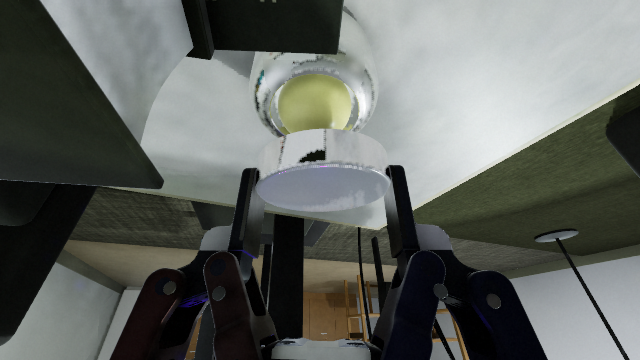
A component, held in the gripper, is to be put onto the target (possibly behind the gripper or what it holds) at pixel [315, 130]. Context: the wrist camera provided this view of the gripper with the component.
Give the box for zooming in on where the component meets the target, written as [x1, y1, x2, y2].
[210, 30, 430, 250]
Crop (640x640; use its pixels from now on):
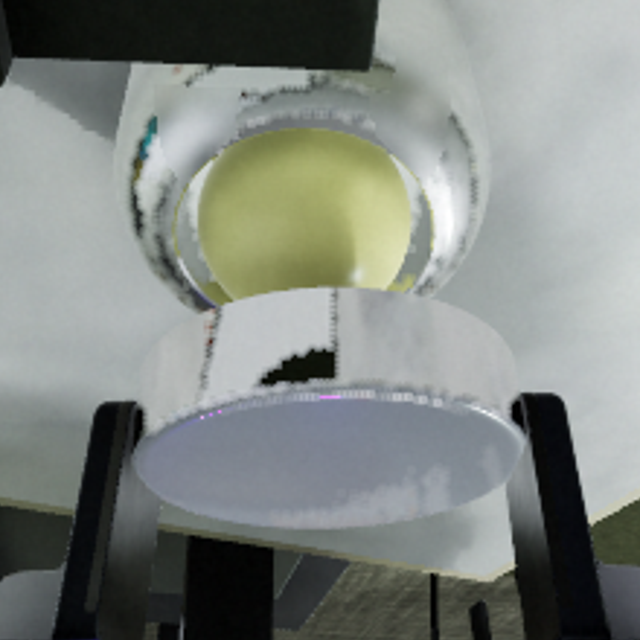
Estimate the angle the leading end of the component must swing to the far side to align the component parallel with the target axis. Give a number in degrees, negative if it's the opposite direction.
+9
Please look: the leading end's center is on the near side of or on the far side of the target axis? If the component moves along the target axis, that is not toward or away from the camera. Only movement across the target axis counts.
far side
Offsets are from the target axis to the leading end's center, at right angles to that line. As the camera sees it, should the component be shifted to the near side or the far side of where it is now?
the near side
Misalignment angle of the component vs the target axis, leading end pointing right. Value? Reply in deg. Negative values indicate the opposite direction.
0
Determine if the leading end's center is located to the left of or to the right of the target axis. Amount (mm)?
right, 3.3 mm
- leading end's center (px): (326, 396)
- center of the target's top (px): (305, 292)
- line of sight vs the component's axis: 63°
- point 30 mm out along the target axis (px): (308, 428)
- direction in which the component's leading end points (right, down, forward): [-0.03, -0.92, 0.40]
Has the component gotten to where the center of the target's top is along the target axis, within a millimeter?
no
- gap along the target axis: 21.1 mm
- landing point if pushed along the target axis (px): (323, 306)
